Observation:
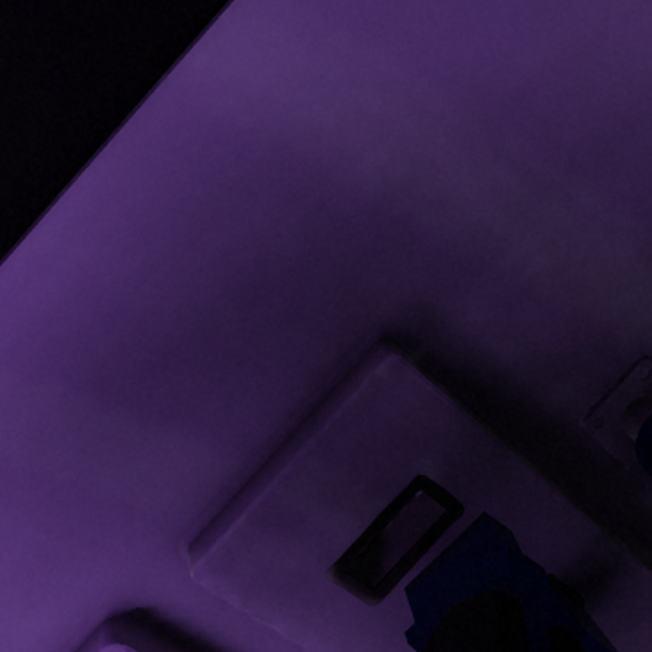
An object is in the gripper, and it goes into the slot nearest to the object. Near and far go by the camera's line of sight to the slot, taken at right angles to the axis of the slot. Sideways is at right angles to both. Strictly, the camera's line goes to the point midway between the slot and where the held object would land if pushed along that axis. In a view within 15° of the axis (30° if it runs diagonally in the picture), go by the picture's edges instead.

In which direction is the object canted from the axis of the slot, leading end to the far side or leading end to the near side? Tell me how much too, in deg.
near side, 5 degrees
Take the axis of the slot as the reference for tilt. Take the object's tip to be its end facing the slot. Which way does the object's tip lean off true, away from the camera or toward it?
Toward
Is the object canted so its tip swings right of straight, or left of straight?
Right
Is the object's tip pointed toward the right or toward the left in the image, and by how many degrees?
Toward the right, 6°
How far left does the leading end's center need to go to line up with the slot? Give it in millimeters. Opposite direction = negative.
7.1
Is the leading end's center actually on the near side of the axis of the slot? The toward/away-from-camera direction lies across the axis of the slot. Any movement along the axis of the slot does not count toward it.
yes
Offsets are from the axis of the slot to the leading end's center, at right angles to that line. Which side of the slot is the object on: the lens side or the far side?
the lens side
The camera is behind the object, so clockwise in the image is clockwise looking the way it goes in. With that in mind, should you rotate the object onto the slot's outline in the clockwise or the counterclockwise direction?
Rotate it in the clockwise direction.
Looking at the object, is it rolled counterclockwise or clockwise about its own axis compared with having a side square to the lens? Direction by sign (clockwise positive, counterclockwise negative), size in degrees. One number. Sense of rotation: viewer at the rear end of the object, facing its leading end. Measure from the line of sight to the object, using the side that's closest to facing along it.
-27
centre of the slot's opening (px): (396, 541)
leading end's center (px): (457, 559)
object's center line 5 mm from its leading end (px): (466, 580)
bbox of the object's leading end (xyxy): [403, 511, 511, 605]
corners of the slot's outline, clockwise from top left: (420, 488), (449, 511), (373, 592), (343, 571)
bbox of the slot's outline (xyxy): [343, 488, 449, 592]
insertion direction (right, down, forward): [-0.31, -0.36, 0.88]
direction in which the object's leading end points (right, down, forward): [-0.24, -0.48, 0.84]
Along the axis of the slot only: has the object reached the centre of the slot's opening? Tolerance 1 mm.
no
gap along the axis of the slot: 15.7 mm
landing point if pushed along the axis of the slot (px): (427, 511)
